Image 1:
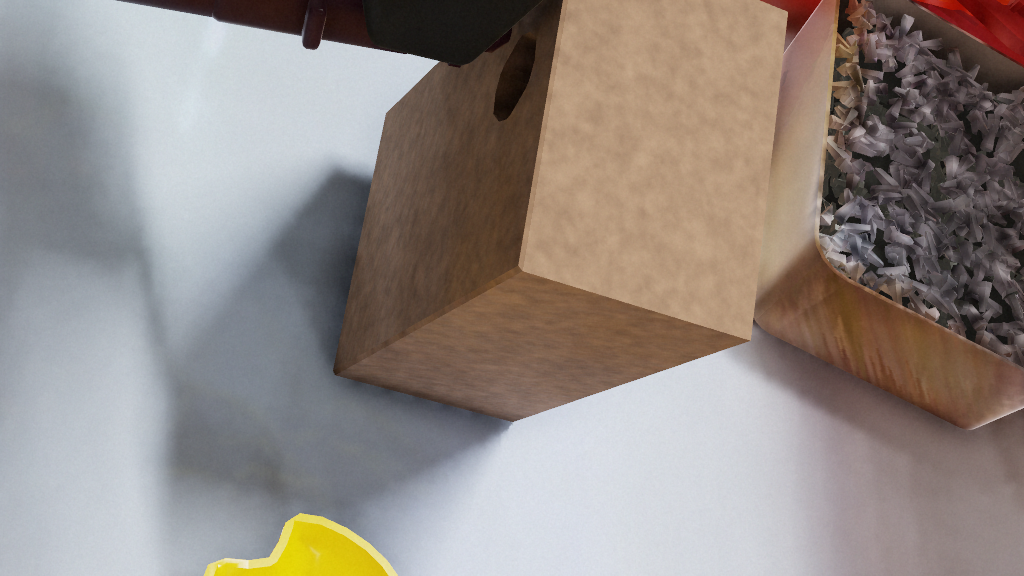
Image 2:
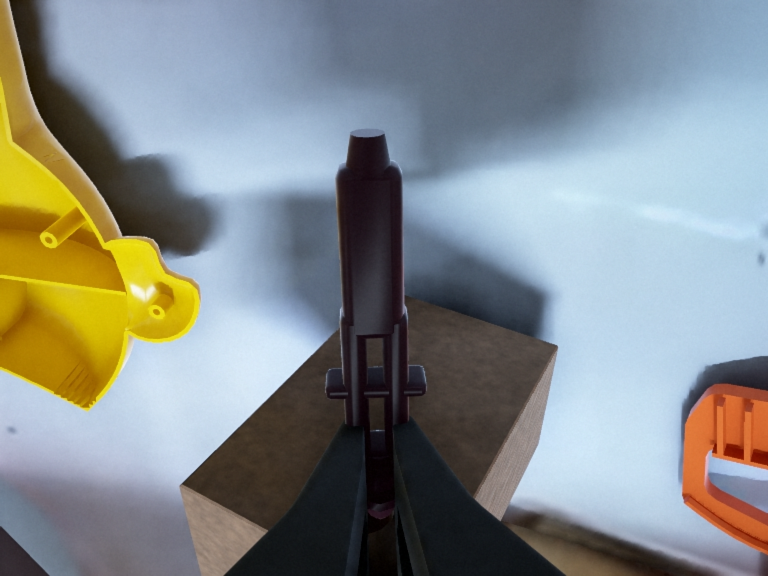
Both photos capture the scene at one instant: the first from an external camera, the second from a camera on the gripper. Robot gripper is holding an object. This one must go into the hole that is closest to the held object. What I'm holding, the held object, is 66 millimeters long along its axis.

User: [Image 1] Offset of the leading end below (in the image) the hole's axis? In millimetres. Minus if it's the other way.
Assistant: -5
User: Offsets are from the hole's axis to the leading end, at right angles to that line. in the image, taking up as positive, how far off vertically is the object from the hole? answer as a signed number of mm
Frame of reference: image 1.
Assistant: +5 mm
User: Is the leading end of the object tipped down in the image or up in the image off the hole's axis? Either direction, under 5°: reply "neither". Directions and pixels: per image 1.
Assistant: Up
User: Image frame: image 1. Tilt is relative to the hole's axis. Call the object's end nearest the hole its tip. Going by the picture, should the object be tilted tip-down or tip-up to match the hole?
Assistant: tip-down
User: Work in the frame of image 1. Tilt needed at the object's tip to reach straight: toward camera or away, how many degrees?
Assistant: Away, 4°
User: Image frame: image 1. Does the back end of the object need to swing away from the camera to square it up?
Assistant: No
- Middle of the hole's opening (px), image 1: (514, 76)
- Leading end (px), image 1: (509, 33)
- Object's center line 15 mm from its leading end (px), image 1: (402, 14)
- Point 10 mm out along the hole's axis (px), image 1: (448, 53)
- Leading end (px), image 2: (380, 513)
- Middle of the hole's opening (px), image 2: (361, 503)
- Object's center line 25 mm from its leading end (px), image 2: (376, 392)
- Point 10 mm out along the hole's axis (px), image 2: (360, 466)
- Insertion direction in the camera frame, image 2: [-0.01, 0.82, 0.57]
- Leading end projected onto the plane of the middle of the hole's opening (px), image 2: (380, 522)
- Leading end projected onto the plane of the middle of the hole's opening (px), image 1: (525, 39)
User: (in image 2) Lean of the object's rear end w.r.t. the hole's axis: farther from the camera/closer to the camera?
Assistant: Farther
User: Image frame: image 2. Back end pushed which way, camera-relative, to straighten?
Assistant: Toward the camera.
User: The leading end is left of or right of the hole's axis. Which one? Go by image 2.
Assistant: Right
